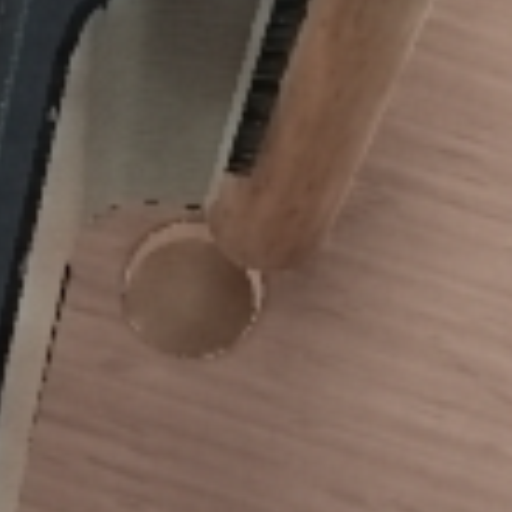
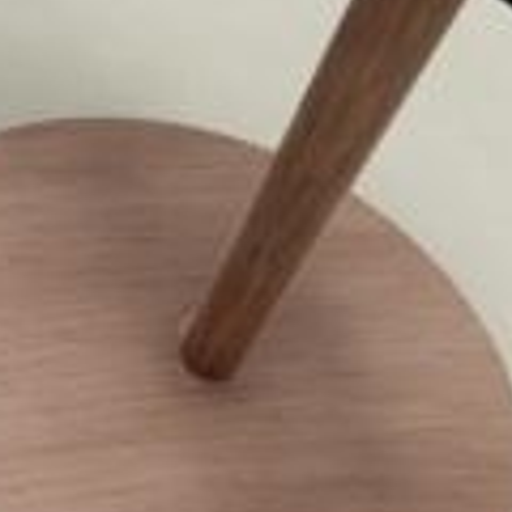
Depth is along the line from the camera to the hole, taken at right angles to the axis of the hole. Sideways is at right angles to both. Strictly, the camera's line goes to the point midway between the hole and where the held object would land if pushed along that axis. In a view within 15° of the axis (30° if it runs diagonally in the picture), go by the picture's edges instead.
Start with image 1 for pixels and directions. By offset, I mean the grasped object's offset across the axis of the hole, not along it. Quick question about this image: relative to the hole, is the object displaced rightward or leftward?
It's displaced rightward.
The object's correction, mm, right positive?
-6.6 mm
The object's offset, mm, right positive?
6.6 mm
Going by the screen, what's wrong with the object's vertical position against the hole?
It's high
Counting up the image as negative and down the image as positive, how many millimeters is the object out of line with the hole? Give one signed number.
-7.0 mm
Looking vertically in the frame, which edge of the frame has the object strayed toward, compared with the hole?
The top edge
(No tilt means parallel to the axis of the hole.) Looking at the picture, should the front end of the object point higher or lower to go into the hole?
higher
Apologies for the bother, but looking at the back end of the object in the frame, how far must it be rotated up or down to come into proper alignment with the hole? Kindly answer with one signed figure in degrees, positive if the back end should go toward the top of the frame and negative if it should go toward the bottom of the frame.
-4°
